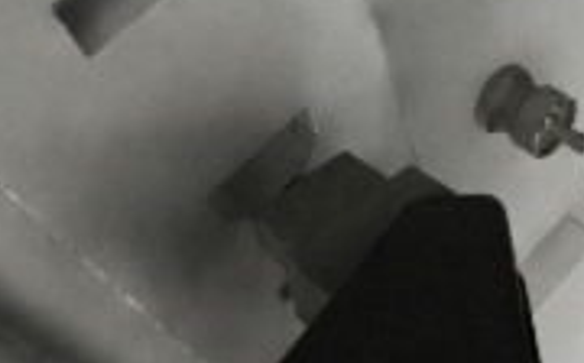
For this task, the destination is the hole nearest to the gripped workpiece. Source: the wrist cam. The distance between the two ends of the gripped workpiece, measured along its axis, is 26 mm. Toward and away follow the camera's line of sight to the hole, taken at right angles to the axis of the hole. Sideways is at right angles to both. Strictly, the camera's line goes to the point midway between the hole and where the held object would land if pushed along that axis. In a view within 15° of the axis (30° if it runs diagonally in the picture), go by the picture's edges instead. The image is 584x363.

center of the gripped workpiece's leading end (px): (303, 201)
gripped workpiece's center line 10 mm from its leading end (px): (352, 239)
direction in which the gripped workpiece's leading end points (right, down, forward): [-0.65, -0.44, 0.62]
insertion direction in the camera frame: [-0.67, -0.49, 0.56]
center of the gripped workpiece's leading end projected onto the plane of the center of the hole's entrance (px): (266, 171)
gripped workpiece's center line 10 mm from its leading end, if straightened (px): (354, 243)
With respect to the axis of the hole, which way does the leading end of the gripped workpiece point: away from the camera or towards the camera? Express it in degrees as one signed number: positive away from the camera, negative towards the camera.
+5
